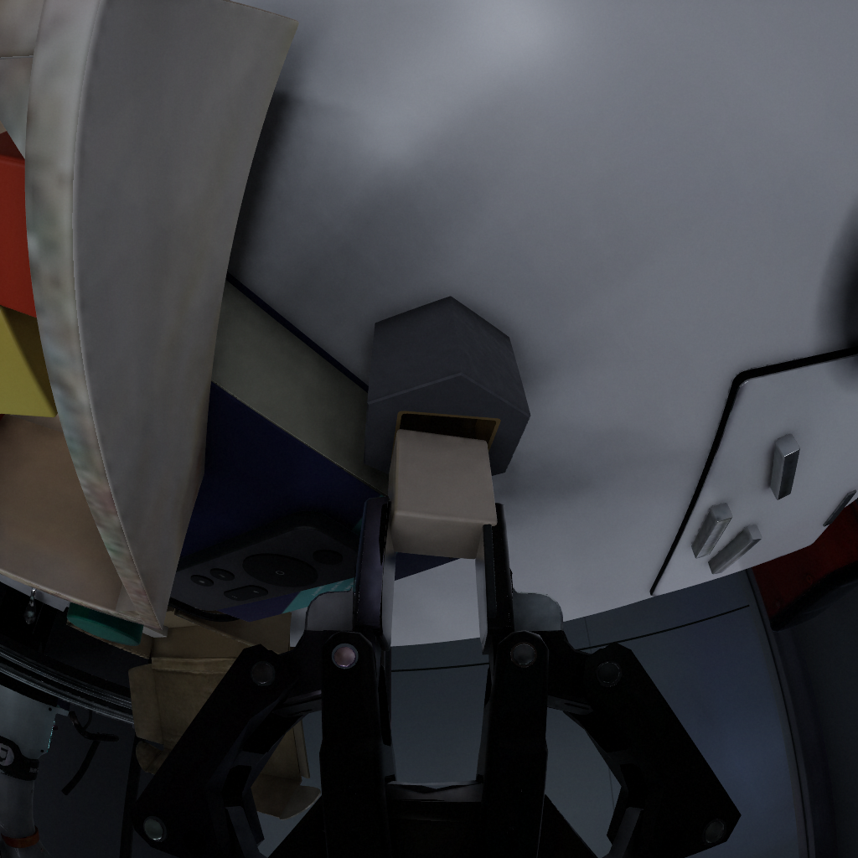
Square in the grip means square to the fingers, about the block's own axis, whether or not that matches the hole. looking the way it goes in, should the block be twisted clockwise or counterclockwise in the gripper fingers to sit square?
counterclockwise

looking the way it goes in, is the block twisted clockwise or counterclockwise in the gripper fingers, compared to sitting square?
clockwise

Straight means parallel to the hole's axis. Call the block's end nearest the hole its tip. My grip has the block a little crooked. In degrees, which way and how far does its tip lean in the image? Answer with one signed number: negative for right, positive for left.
-3°

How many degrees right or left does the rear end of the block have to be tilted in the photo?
3° right.

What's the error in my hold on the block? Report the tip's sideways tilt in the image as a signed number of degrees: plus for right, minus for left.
3°

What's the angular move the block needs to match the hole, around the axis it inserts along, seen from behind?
2 degrees counterclockwise

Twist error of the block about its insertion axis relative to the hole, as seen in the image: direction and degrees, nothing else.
clockwise 2°

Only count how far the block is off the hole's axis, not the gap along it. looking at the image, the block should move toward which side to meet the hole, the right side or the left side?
the right side

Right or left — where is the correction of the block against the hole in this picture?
Right

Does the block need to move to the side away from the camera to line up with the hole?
No
